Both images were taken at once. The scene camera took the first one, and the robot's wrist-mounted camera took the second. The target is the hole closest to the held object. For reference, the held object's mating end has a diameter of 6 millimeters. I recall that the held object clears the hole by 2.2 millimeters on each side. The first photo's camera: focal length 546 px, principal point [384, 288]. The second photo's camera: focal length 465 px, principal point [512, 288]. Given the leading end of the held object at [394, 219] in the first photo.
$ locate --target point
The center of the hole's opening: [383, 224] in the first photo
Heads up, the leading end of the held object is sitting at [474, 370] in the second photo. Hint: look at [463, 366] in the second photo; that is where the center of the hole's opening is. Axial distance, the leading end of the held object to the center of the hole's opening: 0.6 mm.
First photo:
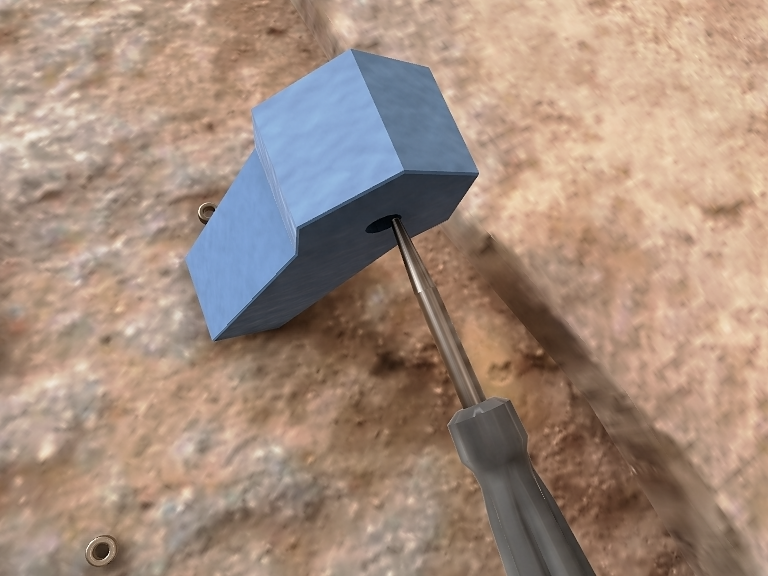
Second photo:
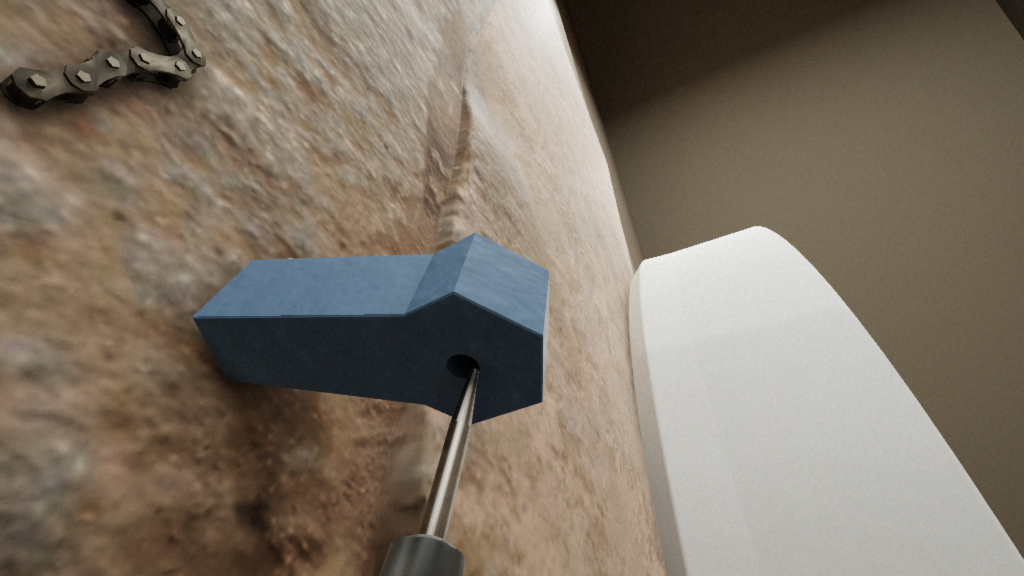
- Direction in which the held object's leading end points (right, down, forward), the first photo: [-0.38, -0.90, 0.20]
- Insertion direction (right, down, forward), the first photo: [-0.37, -0.90, 0.21]
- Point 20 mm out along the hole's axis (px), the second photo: [447, 420]
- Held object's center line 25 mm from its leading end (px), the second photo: [456, 441]
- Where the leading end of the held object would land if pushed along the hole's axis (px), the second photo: [474, 369]
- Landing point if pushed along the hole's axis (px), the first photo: [393, 217]
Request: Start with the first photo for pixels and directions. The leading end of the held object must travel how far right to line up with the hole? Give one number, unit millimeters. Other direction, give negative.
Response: -3
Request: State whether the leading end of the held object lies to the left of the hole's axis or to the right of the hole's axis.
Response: Right
